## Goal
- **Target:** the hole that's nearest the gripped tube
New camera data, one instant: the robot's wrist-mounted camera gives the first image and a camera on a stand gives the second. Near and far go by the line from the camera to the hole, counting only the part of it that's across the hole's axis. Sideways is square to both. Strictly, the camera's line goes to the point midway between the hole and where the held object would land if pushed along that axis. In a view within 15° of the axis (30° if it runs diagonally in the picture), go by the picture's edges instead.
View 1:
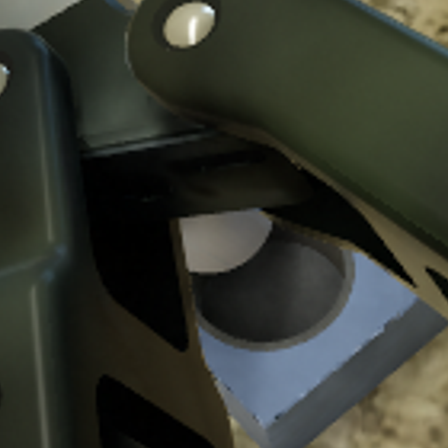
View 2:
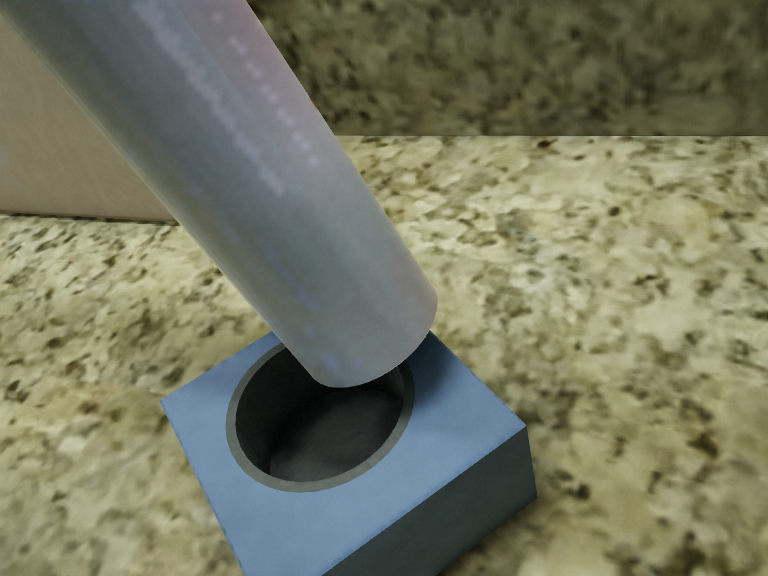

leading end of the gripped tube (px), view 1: x=210, y=209
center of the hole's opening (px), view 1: x=263, y=269
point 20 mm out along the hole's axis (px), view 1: x=253, y=235
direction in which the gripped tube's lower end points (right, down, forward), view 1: [0.46, 0.22, 0.86]
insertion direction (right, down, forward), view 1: [0.34, 0.53, 0.78]
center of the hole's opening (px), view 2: x=318, y=401
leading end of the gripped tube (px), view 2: x=373, y=332
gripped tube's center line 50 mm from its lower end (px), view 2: x=241, y=158
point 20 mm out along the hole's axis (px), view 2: x=291, y=348
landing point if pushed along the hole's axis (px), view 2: x=383, y=358
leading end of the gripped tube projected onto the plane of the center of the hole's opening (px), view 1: x=215, y=226
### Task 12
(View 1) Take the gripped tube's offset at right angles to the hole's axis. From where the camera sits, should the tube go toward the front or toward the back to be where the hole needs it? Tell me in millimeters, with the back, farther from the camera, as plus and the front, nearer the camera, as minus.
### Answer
-16.4 mm
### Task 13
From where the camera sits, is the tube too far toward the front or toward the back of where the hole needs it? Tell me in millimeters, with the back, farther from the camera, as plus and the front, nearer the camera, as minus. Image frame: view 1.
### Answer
+16.4 mm
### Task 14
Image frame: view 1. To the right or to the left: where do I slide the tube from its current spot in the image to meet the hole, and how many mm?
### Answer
To the right, 8.5 mm
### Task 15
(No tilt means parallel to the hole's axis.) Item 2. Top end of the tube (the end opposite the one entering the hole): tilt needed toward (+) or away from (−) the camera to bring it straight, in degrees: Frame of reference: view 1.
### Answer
-17°
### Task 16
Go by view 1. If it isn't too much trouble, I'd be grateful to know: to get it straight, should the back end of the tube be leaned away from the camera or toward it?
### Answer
Away
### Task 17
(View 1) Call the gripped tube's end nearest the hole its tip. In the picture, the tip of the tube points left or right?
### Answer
right
